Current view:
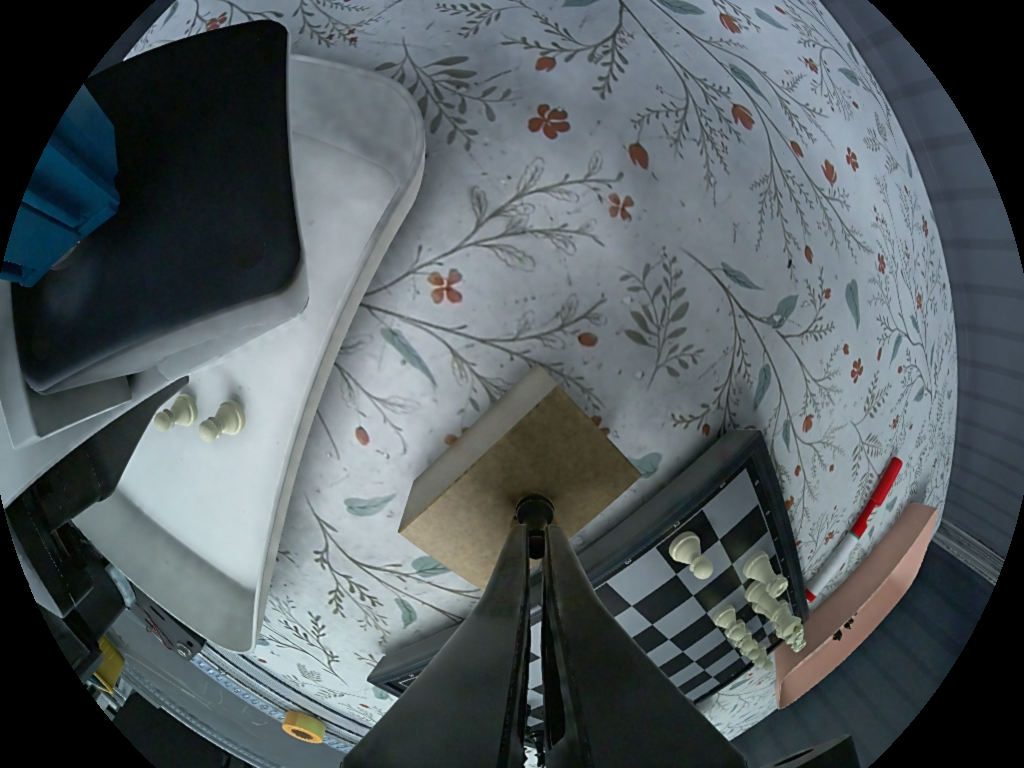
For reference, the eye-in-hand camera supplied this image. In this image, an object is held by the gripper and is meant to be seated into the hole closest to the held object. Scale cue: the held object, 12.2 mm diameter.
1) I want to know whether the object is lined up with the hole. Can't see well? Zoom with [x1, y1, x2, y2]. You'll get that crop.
[470, 460, 600, 590]
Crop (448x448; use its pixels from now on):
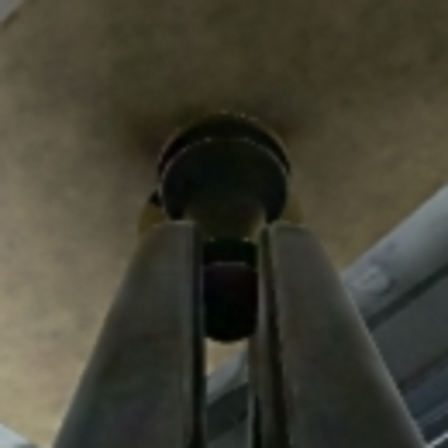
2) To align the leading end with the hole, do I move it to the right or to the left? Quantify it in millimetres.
left, 1.8 mm
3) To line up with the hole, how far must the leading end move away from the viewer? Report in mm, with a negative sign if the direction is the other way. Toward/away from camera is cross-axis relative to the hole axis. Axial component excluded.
7.7
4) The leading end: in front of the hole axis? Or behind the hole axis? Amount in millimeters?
in front, 7.7 mm
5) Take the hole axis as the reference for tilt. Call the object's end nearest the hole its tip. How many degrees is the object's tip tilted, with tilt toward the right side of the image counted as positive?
7°
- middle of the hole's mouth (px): x=221, y=229
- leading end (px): x=223, y=166
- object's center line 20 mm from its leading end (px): x=227, y=298
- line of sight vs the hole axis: 37 degrees
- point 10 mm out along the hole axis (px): x=237, y=292
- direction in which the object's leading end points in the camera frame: [0.04, -0.22, 0.98]
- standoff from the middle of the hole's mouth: 0.8 mm
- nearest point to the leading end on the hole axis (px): x=222, y=234
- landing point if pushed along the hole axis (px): x=222, y=162
